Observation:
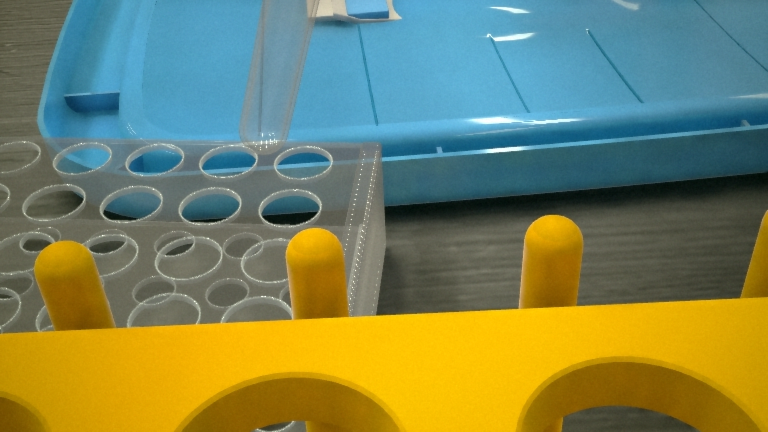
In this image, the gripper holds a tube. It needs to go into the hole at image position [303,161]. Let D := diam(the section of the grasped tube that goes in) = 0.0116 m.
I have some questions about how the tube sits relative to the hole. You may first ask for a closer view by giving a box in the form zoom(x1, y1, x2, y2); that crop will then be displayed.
zoom(150, 0, 410, 260)
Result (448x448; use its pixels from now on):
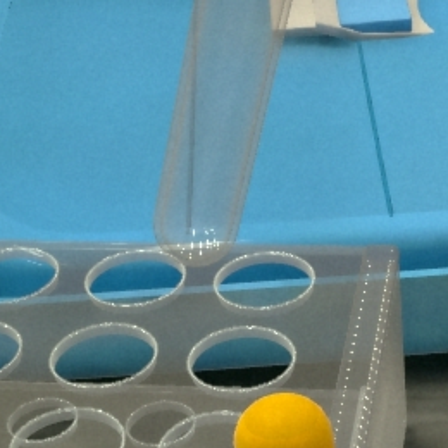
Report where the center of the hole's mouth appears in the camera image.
(264, 279)
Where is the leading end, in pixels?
(188, 258)
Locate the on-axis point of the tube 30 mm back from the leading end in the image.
(228, 68)
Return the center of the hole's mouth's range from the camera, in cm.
22.1 cm
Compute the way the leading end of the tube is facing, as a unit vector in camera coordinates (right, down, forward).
[-0.25, 0.77, 0.59]
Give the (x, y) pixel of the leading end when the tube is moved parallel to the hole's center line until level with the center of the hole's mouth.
(193, 293)
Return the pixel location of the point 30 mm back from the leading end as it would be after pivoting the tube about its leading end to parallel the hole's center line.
(159, 61)
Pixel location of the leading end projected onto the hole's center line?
(260, 244)
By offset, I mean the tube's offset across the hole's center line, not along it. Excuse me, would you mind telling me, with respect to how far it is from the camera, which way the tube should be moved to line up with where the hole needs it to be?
Farther from the camera
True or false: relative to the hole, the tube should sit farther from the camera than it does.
True
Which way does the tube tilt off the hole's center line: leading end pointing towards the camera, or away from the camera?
Away
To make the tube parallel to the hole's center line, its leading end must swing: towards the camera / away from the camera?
Towards
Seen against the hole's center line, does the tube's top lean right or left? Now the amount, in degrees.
Right, 17°
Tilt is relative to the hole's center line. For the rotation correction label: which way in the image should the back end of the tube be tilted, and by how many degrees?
Left, 17°
